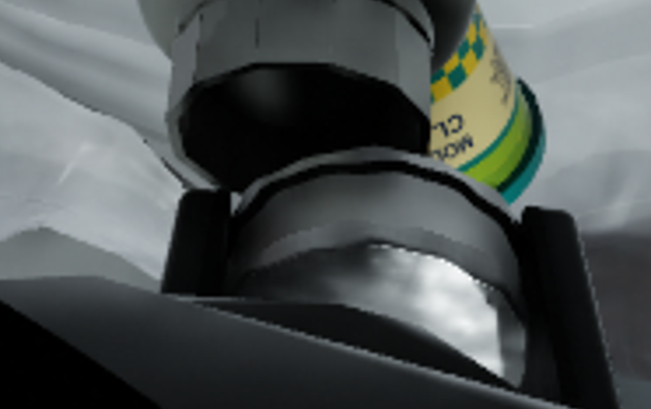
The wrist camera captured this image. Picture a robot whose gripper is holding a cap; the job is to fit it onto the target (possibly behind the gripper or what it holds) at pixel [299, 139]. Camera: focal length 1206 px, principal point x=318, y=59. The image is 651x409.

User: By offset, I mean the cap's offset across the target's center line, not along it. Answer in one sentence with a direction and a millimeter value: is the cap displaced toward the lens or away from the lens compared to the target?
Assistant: It is displaced 12 mm away from the lens.

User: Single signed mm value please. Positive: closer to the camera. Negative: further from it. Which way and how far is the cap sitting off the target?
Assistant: -12

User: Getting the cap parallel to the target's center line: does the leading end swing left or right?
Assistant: left

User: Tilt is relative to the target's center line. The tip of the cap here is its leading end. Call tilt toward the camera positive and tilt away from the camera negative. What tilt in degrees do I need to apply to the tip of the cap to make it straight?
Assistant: +16.7°

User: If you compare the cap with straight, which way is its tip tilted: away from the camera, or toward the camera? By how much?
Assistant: Away from the camera, 16.7 degrees
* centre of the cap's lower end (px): x=372, y=263
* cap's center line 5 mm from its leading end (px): x=371, y=292
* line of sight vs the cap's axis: 46.5°
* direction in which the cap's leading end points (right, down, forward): [0.06, -0.60, 0.80]

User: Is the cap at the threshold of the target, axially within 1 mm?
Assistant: no
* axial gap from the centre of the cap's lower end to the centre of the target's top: 1.1 cm
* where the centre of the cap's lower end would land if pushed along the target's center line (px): x=372, y=190
